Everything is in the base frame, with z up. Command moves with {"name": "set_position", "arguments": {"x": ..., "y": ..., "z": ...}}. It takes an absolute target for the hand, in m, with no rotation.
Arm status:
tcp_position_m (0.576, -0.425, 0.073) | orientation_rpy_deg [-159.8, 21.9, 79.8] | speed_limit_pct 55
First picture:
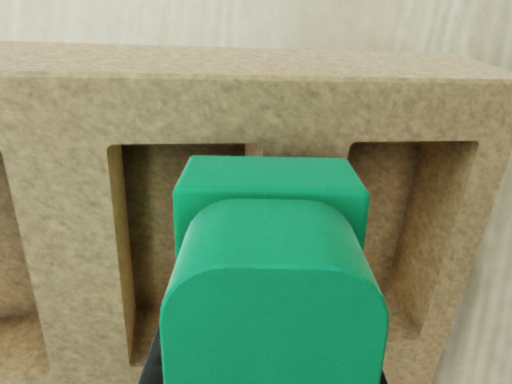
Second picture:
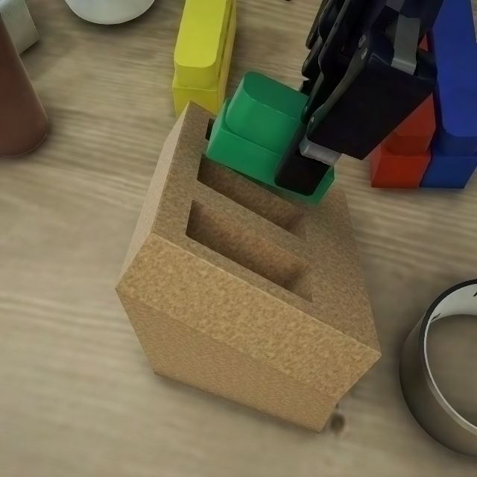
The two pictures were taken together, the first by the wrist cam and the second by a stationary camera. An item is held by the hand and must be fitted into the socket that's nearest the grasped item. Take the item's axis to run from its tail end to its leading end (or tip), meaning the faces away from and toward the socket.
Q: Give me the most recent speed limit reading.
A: 55%

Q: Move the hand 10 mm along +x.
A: {"name": "set_position", "arguments": {"x": 0.586, "y": -0.425, "z": 0.073}}
